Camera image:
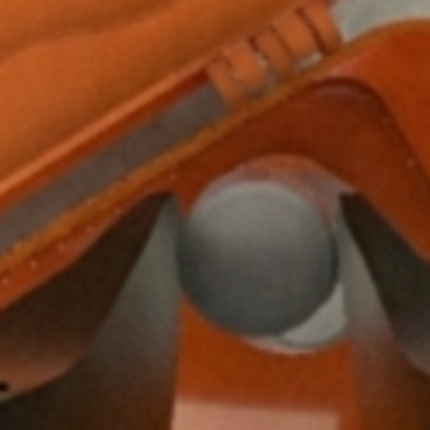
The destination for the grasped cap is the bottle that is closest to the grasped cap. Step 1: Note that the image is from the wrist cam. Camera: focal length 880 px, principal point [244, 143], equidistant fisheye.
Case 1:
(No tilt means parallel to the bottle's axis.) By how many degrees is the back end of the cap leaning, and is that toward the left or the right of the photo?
4°, toward the left.

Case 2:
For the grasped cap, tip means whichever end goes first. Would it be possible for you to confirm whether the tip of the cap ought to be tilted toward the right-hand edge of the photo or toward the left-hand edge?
It ought to be tilted toward the left-hand edge.

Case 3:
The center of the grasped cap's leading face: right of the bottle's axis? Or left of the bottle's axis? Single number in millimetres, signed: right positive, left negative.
-9.9

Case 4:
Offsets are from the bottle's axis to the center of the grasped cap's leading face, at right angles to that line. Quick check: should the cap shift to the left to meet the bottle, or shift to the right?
It should shift to the right.

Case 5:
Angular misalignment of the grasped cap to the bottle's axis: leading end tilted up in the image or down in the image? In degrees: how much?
up, 1 degree

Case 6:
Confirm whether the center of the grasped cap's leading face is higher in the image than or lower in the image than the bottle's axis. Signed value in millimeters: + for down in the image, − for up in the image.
-12.3

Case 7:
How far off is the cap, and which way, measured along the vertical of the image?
12.3 mm toward the top
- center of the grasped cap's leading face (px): [259, 241]
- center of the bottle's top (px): [307, 296]
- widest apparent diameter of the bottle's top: 115 px
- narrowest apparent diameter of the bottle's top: 110 px
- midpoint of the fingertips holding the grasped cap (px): [251, 180]
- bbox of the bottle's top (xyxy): [249, 239, 364, 351]
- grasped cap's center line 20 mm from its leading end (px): [255, 261]
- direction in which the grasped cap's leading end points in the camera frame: [0.05, -0.06, 1.00]
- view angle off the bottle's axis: 14 degrees
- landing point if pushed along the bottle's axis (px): [257, 235]
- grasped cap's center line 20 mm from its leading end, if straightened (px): [263, 260]
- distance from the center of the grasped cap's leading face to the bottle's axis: 15.8 mm
